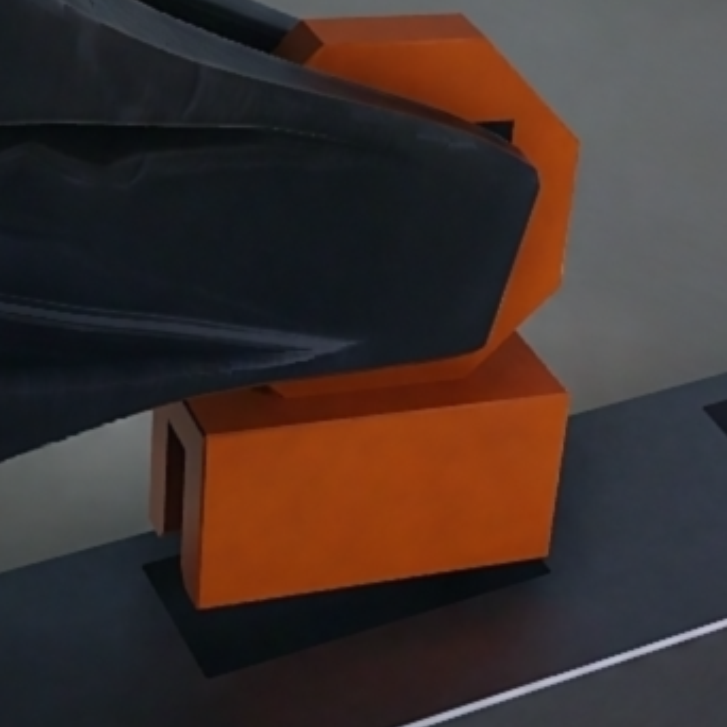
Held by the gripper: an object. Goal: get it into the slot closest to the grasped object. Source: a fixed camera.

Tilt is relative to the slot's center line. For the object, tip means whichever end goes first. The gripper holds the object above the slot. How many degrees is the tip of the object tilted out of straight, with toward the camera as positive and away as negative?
+9°
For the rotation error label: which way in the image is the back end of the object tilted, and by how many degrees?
Right, 2°
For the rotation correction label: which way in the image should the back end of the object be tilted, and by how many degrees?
Left, 2°
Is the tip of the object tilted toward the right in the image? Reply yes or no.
no
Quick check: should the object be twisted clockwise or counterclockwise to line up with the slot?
counterclockwise
